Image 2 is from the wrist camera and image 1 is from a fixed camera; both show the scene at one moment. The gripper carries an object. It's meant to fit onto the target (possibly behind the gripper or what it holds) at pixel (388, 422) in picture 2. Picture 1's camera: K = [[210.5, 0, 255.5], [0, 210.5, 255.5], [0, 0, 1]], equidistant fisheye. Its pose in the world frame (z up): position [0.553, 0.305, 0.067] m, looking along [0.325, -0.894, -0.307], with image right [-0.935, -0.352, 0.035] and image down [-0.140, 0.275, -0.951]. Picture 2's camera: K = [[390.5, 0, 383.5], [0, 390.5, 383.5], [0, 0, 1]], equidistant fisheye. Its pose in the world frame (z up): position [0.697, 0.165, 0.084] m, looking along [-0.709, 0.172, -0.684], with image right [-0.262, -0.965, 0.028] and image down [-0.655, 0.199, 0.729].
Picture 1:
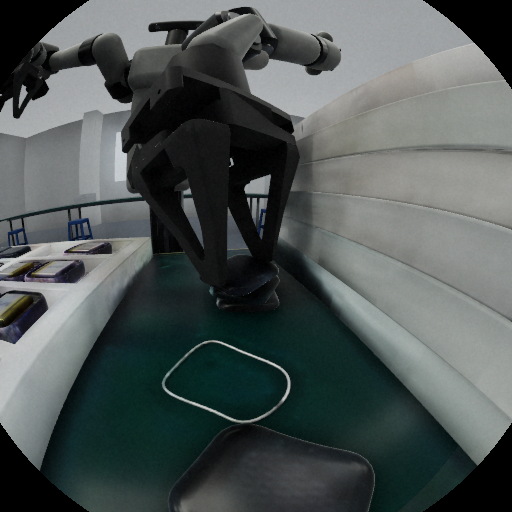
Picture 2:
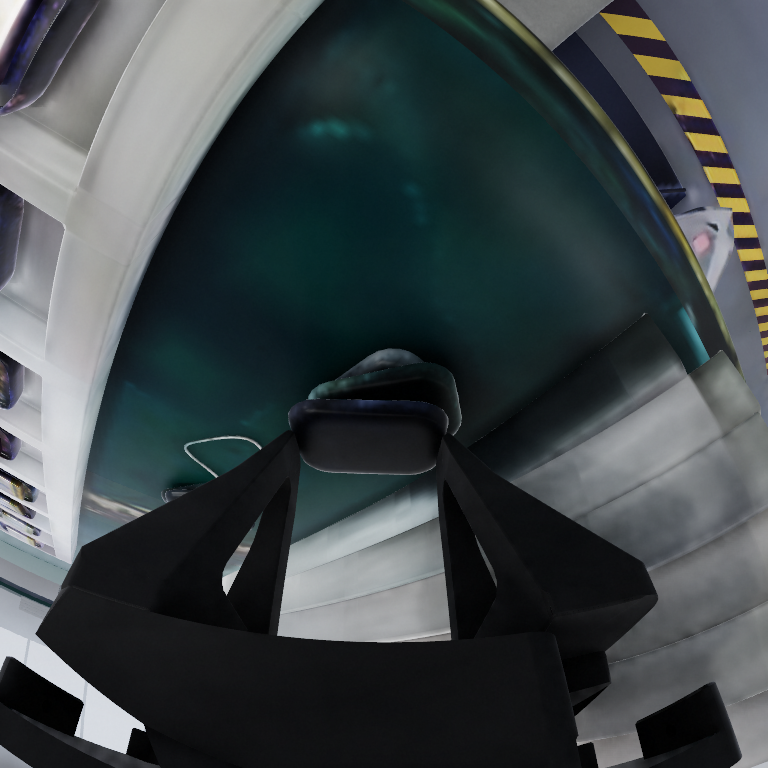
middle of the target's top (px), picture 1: (246, 279)
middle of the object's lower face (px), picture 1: (240, 273)
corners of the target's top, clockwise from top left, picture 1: (206, 287), (236, 265), (280, 272), (260, 299)
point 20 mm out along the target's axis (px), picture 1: (247, 250)
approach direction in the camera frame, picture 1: [-0.04, 0.95, 0.31]
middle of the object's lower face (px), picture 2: (368, 438)
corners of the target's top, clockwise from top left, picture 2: (303, 401), (446, 371), (460, 440), (343, 461)
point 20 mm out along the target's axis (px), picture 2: (390, 478)
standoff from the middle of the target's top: 6.3 mm
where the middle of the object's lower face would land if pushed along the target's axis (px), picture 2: (368, 422)
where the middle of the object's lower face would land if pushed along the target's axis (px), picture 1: (239, 282)
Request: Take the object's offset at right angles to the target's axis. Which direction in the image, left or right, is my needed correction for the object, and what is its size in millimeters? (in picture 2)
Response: Right, 6.1 mm
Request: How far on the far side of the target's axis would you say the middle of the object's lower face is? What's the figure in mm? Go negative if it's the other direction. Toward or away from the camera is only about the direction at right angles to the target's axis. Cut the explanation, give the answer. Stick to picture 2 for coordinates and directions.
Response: -0.7
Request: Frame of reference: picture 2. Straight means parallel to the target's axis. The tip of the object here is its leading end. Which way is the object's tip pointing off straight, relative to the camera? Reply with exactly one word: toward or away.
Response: toward
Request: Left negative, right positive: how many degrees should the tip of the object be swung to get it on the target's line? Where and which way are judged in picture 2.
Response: -3°
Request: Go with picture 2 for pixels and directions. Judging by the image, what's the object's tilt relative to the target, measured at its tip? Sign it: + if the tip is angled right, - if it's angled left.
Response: 3°
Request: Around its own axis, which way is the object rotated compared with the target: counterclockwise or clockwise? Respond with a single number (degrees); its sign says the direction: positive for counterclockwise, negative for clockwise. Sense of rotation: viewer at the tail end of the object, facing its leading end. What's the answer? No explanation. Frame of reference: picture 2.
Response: -15
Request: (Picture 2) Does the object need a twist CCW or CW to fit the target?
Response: It needs a 15° twist CCW.
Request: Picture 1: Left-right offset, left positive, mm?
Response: 4.4 mm
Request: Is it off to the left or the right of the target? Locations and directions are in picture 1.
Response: left
